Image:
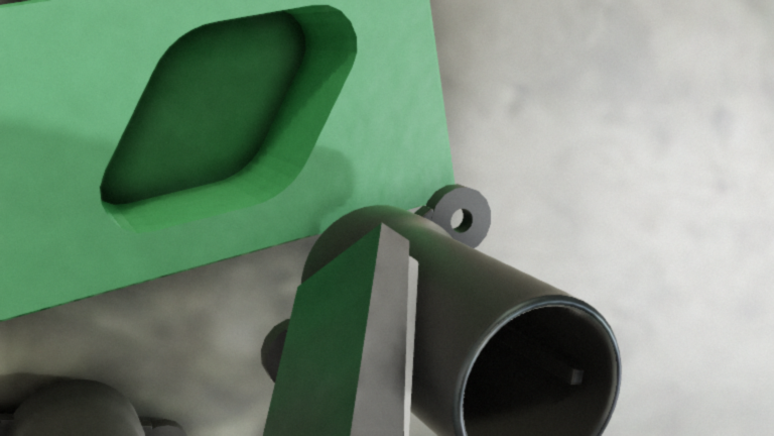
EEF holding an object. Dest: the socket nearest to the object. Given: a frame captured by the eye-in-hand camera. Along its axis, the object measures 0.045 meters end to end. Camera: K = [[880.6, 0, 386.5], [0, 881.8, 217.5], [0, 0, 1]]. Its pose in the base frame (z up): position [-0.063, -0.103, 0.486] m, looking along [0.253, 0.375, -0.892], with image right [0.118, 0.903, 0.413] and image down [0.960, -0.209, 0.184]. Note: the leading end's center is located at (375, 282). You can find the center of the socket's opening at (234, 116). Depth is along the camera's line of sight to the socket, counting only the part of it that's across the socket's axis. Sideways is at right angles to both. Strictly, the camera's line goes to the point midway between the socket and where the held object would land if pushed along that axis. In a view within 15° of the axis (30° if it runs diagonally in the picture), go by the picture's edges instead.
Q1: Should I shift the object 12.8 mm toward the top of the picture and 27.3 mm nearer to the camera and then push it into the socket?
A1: Yes. It's already straight, so go ahead.
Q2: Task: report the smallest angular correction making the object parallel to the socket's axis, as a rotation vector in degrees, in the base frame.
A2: [0, -1, 0]
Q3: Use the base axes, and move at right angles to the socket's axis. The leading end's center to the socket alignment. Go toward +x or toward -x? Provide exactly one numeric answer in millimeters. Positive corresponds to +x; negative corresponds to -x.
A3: -26.6
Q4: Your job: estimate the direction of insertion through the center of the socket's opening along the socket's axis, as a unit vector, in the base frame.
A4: [0.00, 0.00, -1.00]
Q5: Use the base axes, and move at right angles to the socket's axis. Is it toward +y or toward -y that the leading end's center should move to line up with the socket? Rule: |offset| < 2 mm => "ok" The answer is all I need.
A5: -y
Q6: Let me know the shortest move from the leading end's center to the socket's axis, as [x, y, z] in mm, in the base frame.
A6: [-26.6, -14.1, 0.0]
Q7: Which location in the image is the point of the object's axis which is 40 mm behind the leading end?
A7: (518, 376)
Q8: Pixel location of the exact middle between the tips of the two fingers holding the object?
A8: (442, 326)
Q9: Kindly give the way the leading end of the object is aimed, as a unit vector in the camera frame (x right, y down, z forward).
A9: [-0.41, -0.20, 0.89]
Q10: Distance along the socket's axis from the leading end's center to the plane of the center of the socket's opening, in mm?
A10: 13.0 mm
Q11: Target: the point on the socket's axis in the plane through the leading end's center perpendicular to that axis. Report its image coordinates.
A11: (258, 124)
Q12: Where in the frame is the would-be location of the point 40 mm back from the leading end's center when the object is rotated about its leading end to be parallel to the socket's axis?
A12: (520, 372)
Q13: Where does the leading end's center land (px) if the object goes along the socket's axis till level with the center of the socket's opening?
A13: (343, 262)
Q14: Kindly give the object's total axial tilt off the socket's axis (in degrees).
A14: 1°
